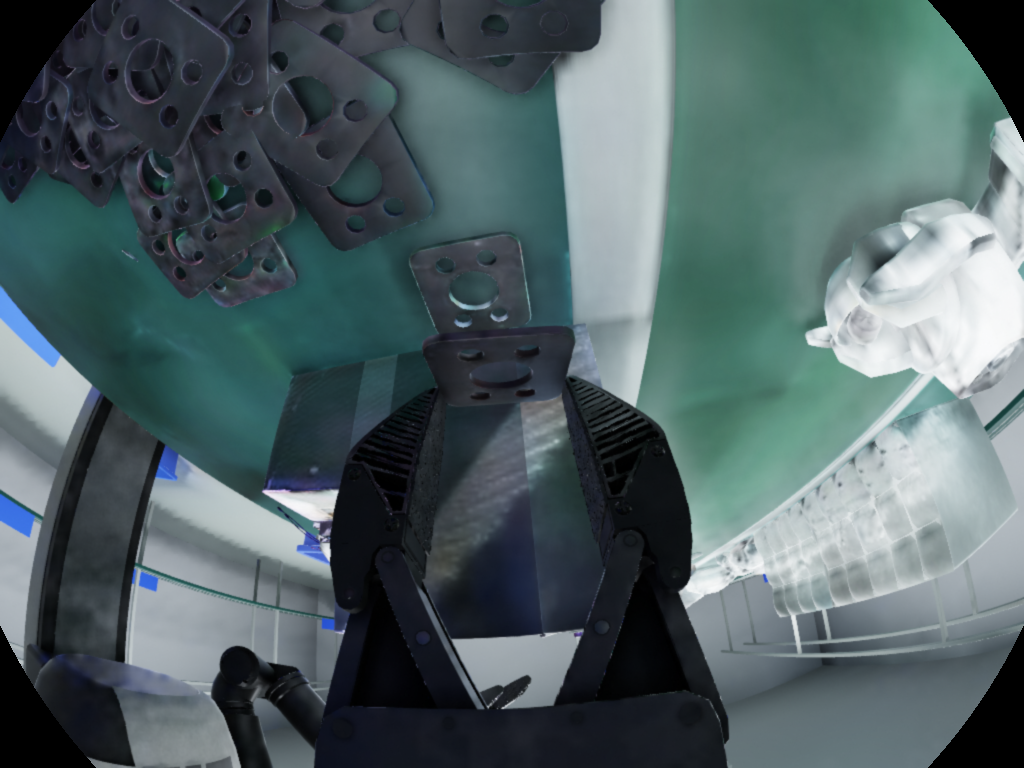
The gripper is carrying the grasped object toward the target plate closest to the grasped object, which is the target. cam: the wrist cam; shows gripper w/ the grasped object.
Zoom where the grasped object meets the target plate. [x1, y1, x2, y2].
[320, 190, 660, 530]
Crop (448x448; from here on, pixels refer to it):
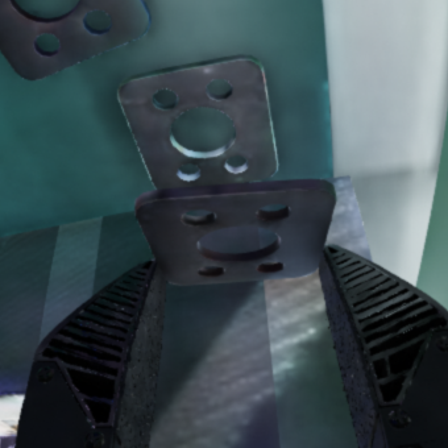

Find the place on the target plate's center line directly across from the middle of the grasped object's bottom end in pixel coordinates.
(204,250)

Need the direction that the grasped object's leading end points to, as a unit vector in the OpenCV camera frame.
[-0.07, -0.91, 0.40]

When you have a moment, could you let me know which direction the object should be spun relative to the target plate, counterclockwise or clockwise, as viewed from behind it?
Counterclockwise

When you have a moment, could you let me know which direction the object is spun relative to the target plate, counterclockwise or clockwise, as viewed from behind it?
Clockwise

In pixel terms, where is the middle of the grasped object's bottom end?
(238,236)

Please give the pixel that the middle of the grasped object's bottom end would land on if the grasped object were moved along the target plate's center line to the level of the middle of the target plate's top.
(230,120)

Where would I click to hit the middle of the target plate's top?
(202,133)

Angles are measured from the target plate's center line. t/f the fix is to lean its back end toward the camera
true

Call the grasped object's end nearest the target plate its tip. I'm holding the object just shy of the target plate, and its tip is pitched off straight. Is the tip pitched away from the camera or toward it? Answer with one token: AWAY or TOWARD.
TOWARD

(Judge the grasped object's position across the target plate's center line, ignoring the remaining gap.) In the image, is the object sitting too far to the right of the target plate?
Yes

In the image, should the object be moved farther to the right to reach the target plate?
No

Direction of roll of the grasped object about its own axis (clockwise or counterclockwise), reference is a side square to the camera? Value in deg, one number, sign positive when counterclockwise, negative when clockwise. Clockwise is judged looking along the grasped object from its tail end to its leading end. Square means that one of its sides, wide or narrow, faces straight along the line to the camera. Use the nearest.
0

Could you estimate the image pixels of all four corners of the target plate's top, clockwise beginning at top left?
(110,83), (262,54), (281,178), (157,198)

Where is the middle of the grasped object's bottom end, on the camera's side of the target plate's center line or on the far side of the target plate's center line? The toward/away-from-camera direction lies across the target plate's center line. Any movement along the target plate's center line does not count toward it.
Camera's side

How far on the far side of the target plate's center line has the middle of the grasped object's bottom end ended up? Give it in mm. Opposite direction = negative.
-6
